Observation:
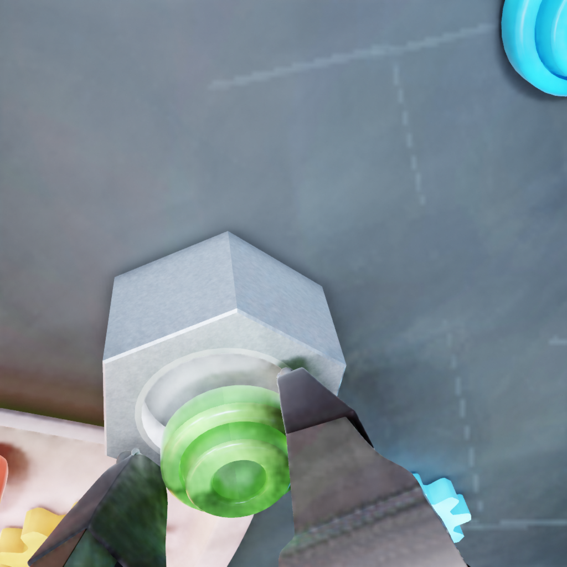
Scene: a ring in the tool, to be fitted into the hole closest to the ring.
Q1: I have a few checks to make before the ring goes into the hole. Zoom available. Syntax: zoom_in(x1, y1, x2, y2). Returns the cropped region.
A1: zoom_in(90, 237, 420, 567)
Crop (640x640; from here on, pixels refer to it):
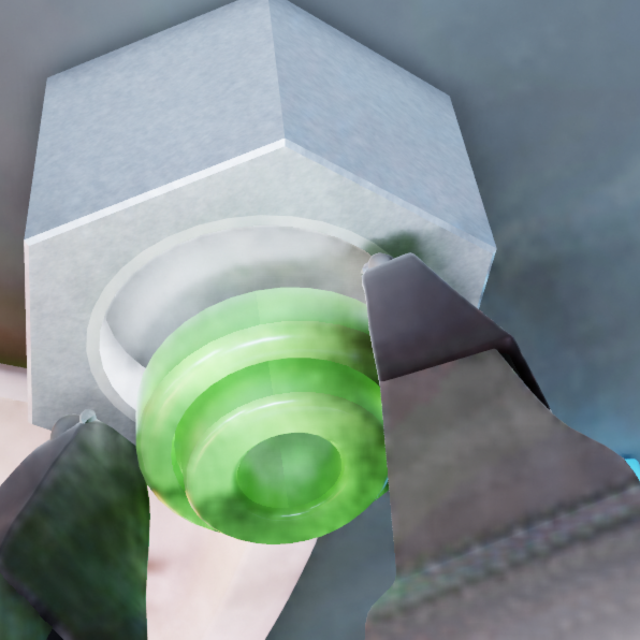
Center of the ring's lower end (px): (277, 393)
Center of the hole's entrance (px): (256, 341)
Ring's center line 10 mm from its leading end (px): (286, 455)
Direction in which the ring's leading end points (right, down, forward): [-0.18, -0.50, 0.85]
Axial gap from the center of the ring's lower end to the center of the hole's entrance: 5 mm
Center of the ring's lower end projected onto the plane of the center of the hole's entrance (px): (274, 360)
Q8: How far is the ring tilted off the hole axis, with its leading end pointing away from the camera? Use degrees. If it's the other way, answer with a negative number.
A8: 6.4
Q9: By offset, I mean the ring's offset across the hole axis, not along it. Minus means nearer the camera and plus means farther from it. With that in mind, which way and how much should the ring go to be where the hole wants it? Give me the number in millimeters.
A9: -4 mm
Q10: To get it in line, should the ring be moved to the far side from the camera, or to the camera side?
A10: To the camera side, 4 mm.
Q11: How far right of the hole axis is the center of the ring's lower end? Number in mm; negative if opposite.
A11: 2
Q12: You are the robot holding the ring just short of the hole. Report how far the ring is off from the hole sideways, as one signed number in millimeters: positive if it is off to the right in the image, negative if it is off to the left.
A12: +2 mm
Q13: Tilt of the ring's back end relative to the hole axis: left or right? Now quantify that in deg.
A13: Right, 2.4 degrees
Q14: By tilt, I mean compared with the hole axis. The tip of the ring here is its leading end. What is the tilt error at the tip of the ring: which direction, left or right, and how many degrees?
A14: Left, 2.4°
